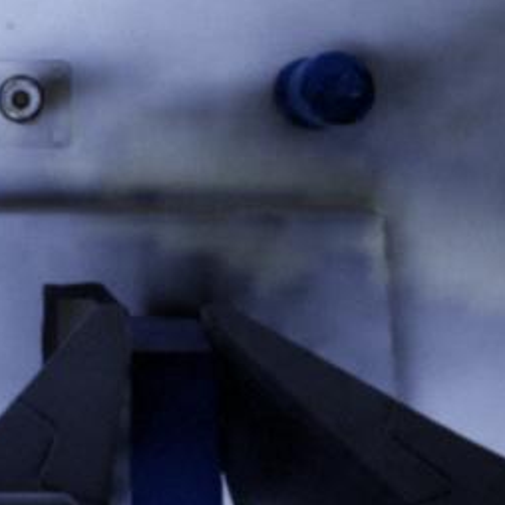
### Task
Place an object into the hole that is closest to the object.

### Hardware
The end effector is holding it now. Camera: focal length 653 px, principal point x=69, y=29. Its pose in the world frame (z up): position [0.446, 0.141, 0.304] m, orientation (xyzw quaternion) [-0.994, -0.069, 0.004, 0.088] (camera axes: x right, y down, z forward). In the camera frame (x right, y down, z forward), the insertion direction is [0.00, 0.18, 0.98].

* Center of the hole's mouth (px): x=85, y=354
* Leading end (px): x=151, y=367
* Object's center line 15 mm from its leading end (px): x=163, y=402
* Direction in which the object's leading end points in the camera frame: [0.00, 0.16, 0.99]
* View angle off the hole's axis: 16°
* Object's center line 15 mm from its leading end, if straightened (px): x=163, y=400
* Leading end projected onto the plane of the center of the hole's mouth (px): x=149, y=362
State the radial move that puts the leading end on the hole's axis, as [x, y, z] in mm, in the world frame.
[-11.3, -0.1, 0.0]
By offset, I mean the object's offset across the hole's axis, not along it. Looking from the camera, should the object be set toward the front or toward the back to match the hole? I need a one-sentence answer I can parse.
It should be set toward the front.
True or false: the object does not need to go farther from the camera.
True
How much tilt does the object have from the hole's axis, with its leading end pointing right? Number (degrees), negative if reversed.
1
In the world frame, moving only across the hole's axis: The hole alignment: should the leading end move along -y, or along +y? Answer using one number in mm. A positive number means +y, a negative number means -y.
-0.1
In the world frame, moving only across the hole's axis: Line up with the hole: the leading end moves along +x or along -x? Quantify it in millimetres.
11.3 mm -x
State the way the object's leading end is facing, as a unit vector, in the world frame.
[0.00, 0.02, -1.00]
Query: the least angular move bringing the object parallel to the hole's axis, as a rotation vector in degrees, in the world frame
[-1, 0, 0]
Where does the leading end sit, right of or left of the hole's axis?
Right
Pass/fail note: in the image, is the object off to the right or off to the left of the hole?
Off to the right
